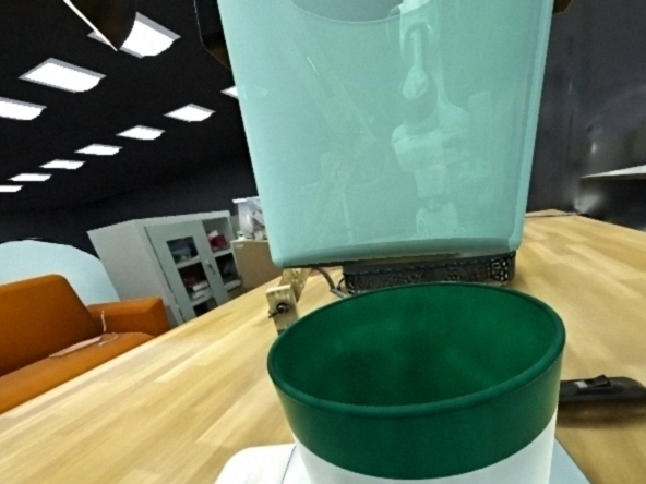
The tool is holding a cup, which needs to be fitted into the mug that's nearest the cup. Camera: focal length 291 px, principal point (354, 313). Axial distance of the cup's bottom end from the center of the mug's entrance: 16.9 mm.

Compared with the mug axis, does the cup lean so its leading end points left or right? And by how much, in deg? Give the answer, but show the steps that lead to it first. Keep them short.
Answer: Leading end at (390, 262)
50 mm back along its center line: (380, 46)
If it were straight, that would be at (354, 17)
The difference has a component of 24.0 px right
At about 4.71 px/mm, that's 24.0 / 4.71 = 5.1 mm
Its top leans asin(5.1 / 50) = 6° that way, so its leading end points left
=> 6° left
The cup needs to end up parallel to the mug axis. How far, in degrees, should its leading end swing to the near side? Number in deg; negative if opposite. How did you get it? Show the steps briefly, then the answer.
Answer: If it were straight, the cup would be seen about 79° from end-on
It's seen about 91° from end-on
Its top leans 91 - 79 = 12° to the far side, so its leading end points to the near side
=> -12
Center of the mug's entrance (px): (400, 321)
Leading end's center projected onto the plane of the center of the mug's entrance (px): (399, 321)
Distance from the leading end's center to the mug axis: 0.5 mm
